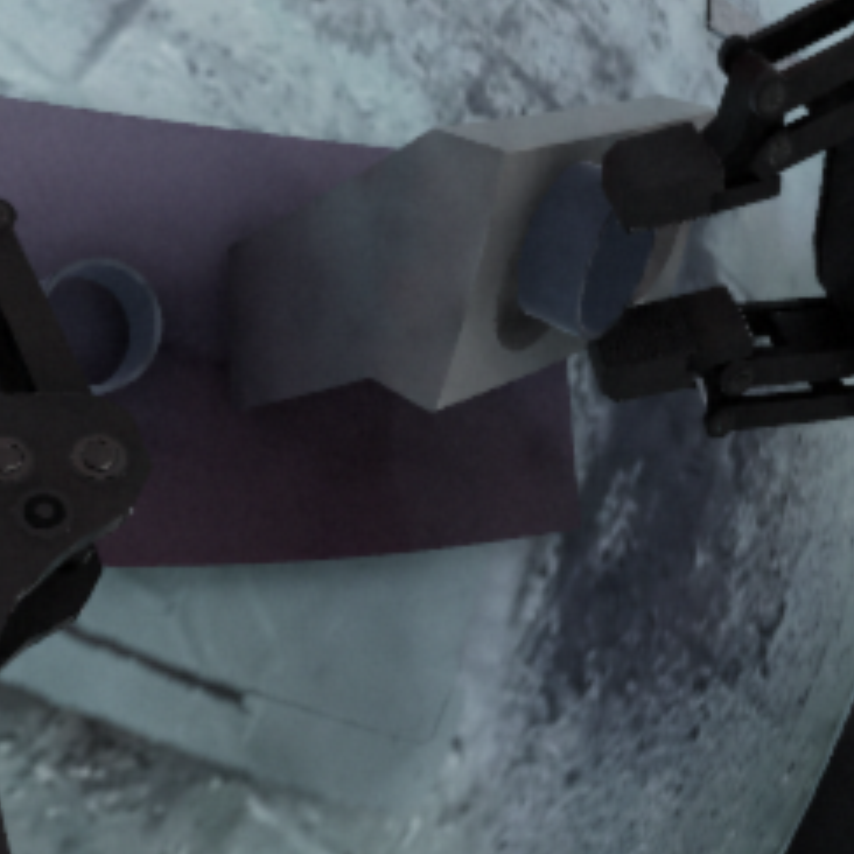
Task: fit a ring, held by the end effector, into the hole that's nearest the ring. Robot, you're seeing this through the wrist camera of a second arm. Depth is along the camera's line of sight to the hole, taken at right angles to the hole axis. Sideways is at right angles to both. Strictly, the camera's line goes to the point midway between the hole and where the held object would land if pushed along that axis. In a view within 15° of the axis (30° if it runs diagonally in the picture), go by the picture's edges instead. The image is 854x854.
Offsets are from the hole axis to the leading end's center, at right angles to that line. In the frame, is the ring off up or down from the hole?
up
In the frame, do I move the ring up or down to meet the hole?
down
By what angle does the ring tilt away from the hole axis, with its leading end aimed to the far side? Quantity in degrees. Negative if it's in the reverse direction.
0
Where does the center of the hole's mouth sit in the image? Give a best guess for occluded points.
(546, 269)
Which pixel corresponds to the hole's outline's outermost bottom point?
(510, 351)
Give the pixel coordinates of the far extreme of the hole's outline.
(577, 280)
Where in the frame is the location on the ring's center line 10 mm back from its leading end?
(601, 254)
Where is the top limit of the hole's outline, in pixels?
(578, 185)
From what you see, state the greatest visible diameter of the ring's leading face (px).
163 px
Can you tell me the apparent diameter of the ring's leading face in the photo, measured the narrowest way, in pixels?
63 px
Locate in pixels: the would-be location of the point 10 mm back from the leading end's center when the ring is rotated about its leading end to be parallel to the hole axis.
(601, 254)
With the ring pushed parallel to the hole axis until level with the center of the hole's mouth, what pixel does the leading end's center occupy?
(559, 238)
